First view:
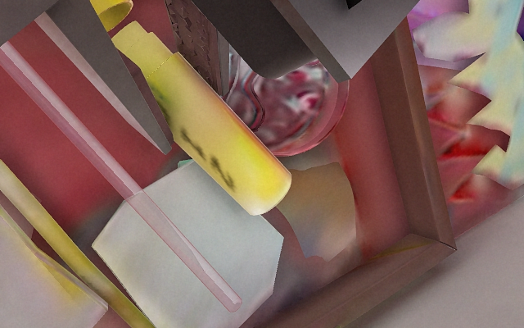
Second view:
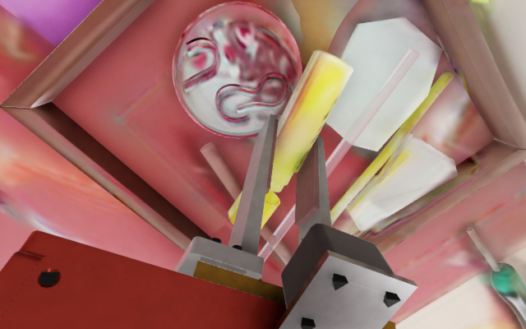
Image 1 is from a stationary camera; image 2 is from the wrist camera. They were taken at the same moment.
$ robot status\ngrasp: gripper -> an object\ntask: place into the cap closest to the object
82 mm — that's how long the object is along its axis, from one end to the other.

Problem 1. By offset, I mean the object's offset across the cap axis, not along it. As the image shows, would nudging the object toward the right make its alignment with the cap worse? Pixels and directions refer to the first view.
Yes

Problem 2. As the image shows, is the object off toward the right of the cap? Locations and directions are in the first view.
Yes

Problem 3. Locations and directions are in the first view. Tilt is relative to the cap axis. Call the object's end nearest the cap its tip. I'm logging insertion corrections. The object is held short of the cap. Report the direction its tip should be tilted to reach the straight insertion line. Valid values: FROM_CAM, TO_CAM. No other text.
FROM_CAM

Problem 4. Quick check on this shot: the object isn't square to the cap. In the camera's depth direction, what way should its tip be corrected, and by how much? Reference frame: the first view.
Away from the camera, 4°

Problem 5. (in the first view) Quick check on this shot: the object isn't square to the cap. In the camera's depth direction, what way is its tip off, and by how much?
Toward the camera, 4°

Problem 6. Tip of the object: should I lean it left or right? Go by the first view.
Right.

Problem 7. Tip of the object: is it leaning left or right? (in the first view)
Left.

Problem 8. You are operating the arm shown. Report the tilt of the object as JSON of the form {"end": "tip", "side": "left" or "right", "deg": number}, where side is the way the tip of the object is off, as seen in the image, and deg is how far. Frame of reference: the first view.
{"end": "tip", "side": "left", "deg": 6}
